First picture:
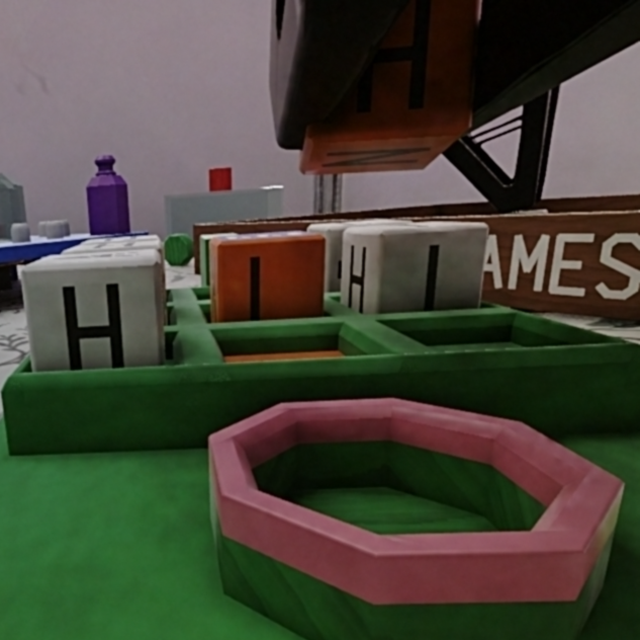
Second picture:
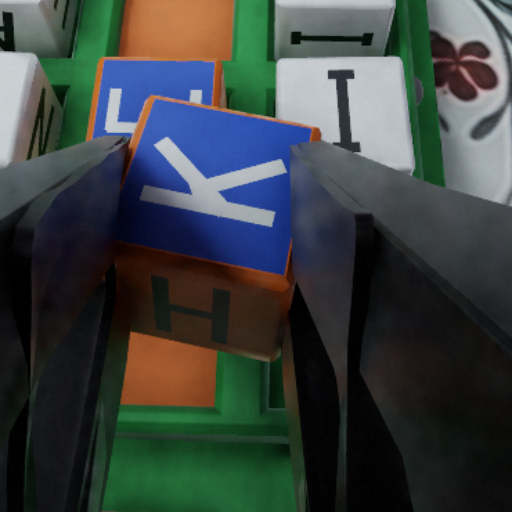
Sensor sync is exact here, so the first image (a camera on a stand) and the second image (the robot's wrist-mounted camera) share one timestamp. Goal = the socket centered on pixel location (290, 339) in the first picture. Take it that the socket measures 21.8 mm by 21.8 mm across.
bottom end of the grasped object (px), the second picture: x=211, y=269
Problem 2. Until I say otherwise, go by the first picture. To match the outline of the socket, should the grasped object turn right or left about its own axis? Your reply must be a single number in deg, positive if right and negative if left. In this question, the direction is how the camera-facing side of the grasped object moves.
10
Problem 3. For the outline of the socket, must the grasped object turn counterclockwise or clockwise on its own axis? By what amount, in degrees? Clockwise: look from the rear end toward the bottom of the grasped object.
counterclockwise, 10°
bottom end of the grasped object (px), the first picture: x=373, y=157
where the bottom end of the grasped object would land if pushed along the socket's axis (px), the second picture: x=223, y=320
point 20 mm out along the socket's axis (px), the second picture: x=124, y=289
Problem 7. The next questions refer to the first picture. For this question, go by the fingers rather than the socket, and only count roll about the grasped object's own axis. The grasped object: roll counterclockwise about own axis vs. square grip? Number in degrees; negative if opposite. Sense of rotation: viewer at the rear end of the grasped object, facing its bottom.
-12
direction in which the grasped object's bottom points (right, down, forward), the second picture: [-0.05, 0.65, 0.76]
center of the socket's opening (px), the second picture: x=145, y=325
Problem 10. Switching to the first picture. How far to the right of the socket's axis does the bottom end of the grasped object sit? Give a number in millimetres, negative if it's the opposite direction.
10.9
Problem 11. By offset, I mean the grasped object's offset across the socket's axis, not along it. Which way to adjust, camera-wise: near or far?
Near.
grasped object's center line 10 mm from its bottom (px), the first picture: x=377, y=85
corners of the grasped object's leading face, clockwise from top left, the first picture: x=306, y=141, x=473, y=132, x=428, y=171, x=297, y=177
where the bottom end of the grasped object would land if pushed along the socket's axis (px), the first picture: x=362, y=334
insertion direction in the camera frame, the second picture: [0.02, 0.51, 0.86]
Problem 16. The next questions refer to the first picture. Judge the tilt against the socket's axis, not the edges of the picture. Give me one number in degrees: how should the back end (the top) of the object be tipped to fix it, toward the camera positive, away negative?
+11°
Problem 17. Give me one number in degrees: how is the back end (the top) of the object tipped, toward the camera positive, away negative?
-11°
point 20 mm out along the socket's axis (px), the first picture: x=293, y=209
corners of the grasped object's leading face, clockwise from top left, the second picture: x=155, y=184, x=305, y=215, x=277, y=367, x=106, y=329
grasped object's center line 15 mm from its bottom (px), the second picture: x=213, y=205
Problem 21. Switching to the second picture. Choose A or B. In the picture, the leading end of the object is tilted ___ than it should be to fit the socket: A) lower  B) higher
A
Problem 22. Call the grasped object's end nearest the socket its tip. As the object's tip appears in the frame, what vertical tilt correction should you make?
Tip tilted up
